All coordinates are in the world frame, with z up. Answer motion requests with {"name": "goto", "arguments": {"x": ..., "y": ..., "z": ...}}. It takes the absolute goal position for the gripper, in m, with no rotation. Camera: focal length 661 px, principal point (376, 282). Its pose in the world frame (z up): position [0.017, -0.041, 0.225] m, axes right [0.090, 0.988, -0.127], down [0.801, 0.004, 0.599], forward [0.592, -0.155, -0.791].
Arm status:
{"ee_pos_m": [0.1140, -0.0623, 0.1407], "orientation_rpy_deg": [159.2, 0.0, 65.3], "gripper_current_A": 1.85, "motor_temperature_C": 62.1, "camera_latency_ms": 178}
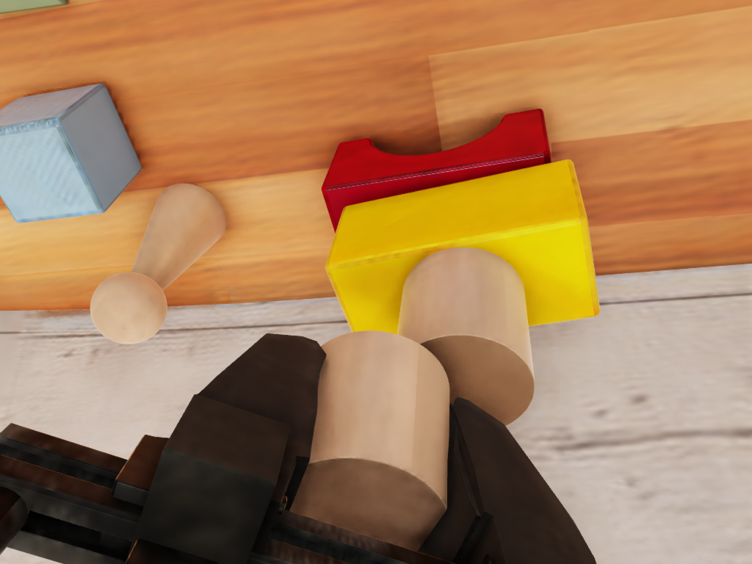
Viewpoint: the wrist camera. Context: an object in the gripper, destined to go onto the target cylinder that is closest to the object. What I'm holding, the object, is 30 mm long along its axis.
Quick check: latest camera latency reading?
178 ms

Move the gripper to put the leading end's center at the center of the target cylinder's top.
{"name": "goto", "arguments": {"x": 0.1174, "y": -0.0457, "z": 0.1372}}
